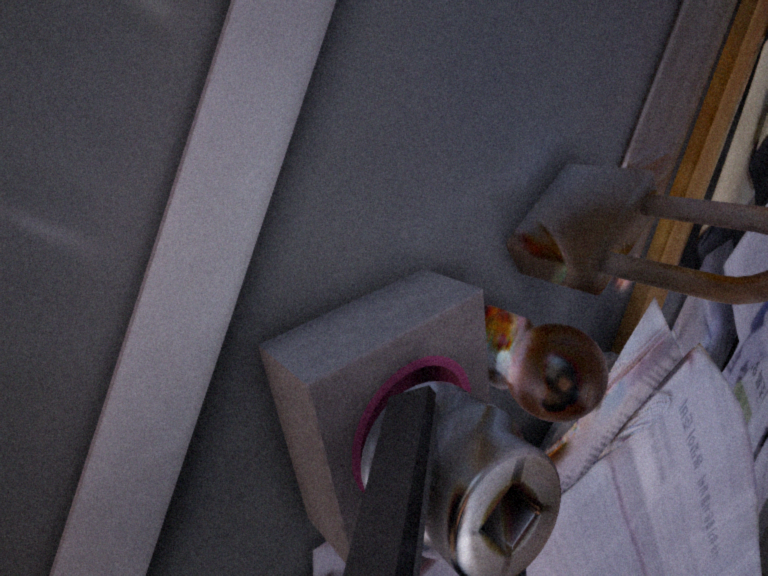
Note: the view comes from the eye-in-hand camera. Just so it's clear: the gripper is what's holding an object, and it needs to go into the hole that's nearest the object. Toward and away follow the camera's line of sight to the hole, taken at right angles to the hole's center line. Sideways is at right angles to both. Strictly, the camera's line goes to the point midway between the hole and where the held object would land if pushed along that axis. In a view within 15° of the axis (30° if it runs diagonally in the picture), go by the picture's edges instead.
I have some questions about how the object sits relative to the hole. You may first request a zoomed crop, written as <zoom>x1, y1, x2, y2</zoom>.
<zoom>210, 236, 550, 576</zoom>
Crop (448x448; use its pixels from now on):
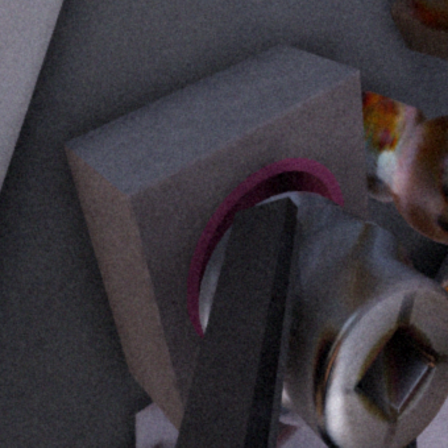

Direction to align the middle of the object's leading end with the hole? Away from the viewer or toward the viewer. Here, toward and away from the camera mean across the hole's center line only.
away

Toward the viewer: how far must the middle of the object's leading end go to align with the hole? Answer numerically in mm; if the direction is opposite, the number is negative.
-5.1
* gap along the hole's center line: 9.8 mm
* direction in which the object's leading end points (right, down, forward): [-0.48, -0.16, 0.86]
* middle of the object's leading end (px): (280, 279)
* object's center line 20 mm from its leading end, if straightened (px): (345, 328)

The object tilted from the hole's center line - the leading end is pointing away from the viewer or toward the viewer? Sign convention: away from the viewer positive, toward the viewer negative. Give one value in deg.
11

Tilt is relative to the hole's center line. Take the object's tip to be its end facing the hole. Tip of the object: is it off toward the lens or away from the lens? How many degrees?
Away from the lens, 11°
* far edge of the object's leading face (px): (334, 318)

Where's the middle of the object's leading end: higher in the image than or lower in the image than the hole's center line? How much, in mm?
3.5 mm lower
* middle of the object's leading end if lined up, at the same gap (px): (299, 274)
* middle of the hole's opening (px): (272, 255)
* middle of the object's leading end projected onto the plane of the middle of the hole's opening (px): (253, 259)
